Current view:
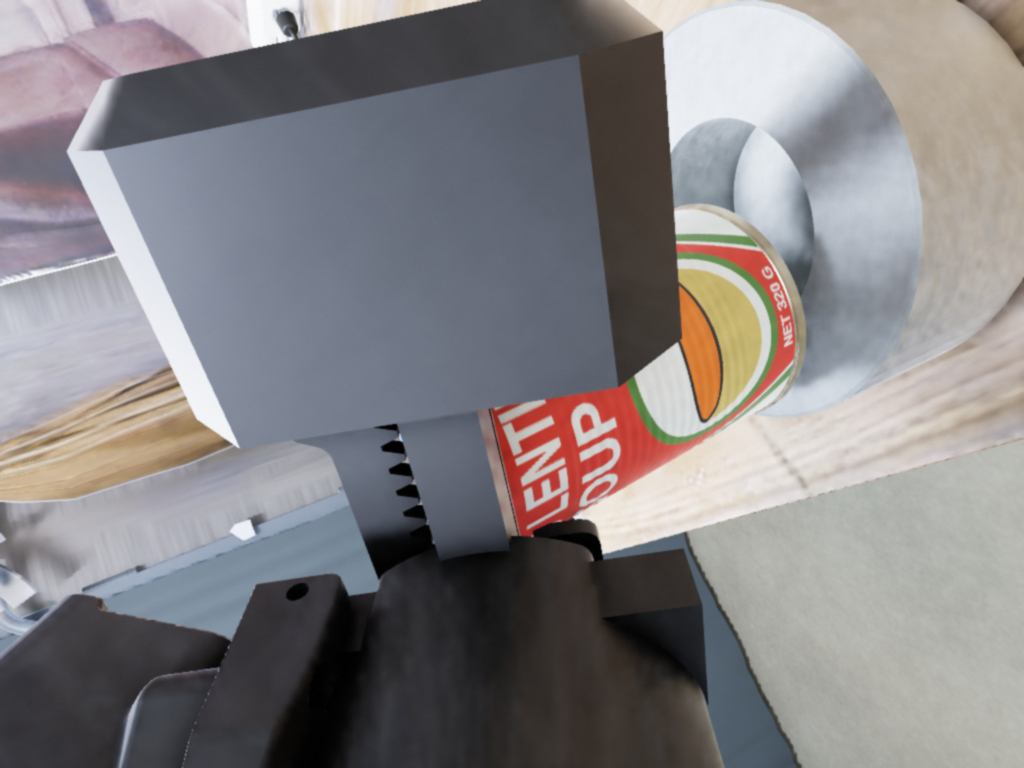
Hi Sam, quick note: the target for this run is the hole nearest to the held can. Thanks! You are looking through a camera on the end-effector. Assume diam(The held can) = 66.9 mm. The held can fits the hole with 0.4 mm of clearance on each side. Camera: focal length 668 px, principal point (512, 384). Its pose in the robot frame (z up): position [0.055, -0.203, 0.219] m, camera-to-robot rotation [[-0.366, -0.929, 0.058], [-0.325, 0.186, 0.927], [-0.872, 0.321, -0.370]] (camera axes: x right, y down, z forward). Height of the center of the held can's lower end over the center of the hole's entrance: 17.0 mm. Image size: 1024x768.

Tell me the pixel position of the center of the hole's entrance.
(725, 230)

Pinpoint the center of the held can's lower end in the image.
(712, 311)

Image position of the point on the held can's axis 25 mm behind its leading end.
(651, 340)

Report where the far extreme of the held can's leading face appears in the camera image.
(649, 328)

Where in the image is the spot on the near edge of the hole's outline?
(807, 195)

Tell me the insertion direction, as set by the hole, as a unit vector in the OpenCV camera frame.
[0.87, -0.32, 0.37]

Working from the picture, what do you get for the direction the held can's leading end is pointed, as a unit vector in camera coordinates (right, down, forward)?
[0.84, -0.38, 0.40]

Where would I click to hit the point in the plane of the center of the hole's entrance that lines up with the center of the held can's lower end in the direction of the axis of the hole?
(753, 296)

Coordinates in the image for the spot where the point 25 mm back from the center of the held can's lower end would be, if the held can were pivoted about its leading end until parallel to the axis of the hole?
(648, 335)

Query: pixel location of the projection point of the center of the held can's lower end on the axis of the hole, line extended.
(684, 242)

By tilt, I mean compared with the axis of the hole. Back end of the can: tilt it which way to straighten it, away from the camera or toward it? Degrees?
Away from the camera, 2°

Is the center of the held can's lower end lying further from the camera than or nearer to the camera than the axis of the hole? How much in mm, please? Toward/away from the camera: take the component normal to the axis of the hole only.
3.0 mm nearer

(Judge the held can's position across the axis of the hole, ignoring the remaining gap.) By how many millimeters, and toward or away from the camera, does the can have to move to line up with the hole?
3.0 mm away from the camera.

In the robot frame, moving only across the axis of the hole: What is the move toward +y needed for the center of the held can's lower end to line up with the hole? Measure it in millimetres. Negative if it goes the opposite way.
+0.1

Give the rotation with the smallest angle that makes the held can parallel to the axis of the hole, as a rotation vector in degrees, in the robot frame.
[-1, 4, 0]

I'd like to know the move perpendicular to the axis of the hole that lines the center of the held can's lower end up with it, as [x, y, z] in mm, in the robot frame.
[23.1, 0.1, 0.0]

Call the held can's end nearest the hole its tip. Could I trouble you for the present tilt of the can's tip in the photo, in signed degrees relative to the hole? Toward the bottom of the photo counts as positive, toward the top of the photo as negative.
-4°

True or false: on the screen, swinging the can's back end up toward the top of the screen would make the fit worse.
False

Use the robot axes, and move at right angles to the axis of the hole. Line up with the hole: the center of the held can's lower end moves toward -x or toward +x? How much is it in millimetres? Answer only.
23.1 mm +x

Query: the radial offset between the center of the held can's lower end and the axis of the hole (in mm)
23.1
